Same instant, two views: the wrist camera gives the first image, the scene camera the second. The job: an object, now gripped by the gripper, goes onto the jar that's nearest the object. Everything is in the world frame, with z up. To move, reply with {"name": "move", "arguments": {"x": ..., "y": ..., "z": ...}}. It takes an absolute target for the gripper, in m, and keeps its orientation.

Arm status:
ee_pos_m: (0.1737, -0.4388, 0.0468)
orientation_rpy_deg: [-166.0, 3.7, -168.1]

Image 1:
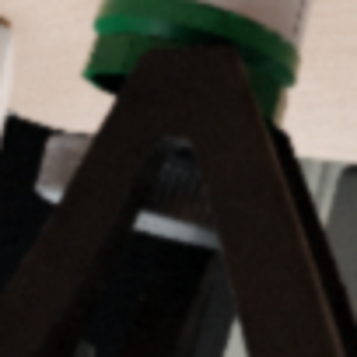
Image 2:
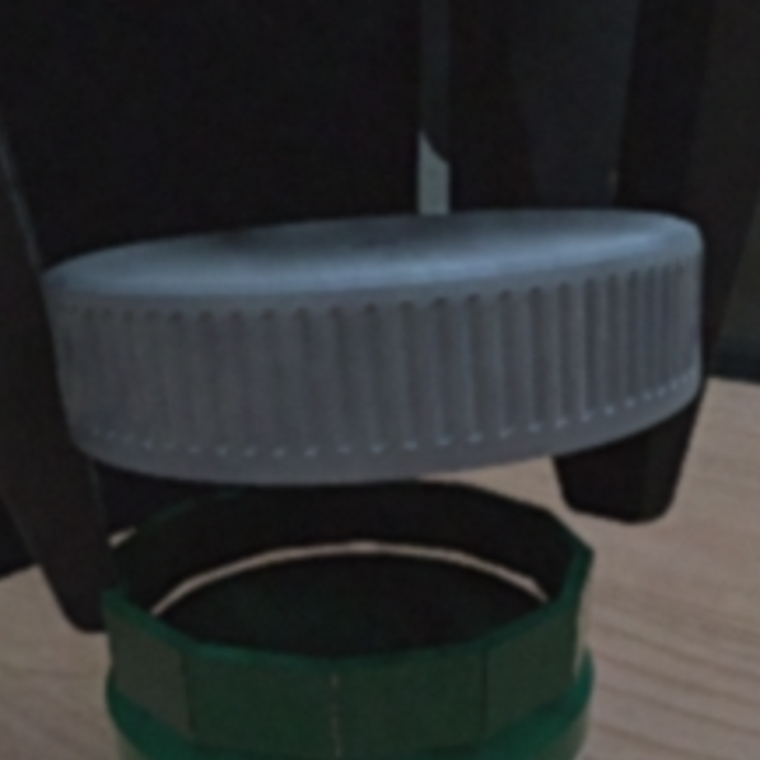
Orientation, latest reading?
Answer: [-166.0, 3.7, -168.1]
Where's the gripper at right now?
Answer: (0.1737, -0.4388, 0.0468)
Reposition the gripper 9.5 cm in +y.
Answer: {"name": "move", "arguments": {"x": 0.1737, "y": -0.3438, "z": 0.0468}}
